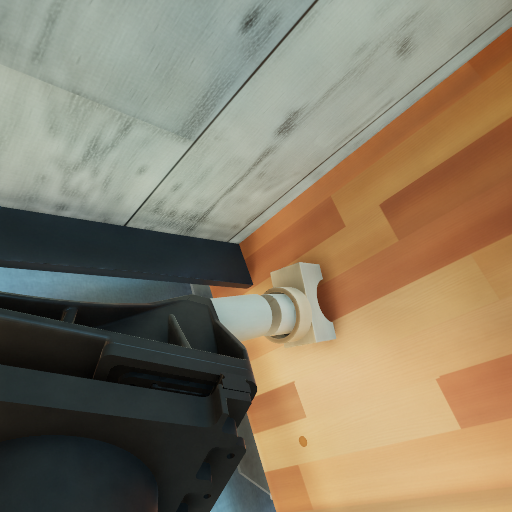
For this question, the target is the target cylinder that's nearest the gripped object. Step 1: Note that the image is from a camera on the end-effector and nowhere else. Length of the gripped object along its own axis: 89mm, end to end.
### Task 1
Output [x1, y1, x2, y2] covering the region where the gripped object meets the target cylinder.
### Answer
[190, 270, 290, 370]
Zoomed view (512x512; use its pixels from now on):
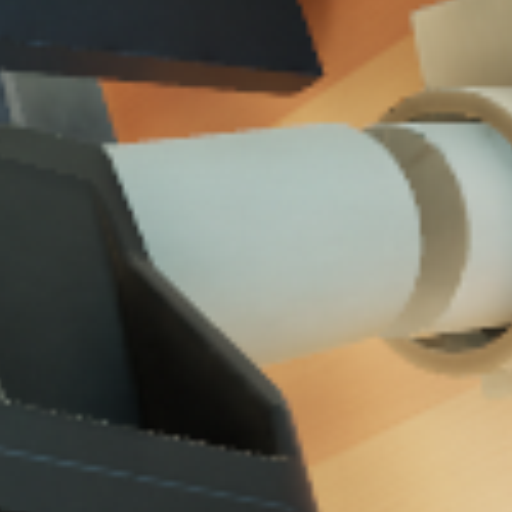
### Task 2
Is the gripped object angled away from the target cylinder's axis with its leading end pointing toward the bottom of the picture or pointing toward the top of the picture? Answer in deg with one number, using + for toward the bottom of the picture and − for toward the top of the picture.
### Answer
-4
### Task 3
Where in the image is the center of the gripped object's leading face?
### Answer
(335, 232)
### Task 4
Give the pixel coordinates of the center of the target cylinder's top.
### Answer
(385, 230)
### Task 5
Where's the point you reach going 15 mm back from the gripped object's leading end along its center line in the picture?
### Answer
(257, 246)
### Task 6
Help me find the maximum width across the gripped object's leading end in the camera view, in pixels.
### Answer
222 px
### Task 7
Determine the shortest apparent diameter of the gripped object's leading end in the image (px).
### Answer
165 px
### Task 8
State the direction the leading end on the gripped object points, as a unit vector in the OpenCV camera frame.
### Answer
[0.65, 0.01, 0.76]
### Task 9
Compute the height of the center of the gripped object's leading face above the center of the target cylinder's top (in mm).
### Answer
9.4 mm
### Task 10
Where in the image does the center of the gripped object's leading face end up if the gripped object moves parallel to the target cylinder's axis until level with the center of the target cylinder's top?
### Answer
(382, 229)
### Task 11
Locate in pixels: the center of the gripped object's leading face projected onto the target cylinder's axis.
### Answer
(338, 233)
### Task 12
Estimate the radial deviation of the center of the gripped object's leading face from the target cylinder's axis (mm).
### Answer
0.6 mm
